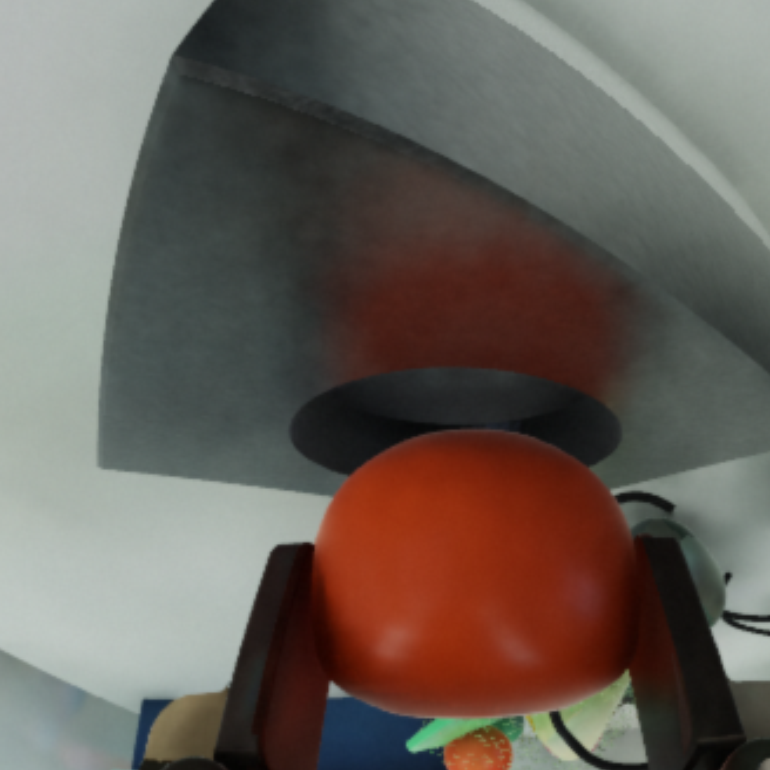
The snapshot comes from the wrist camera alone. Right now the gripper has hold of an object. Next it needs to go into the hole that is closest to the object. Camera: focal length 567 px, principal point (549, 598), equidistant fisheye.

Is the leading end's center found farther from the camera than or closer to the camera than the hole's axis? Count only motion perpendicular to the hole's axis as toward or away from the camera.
farther
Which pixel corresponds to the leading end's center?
(472, 458)
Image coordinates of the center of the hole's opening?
(455, 444)
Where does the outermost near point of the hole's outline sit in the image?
(454, 366)
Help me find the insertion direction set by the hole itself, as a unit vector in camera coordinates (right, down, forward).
[-0.02, -1.00, 0.08]
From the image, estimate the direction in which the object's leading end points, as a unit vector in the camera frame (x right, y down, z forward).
[-0.03, -1.00, 0.07]
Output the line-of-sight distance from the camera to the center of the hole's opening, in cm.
9.8 cm
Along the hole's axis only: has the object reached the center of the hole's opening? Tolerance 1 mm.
yes
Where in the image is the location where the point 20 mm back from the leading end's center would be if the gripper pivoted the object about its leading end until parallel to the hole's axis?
(472, 568)
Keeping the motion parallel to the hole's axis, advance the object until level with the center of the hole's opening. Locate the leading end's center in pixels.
(472, 454)
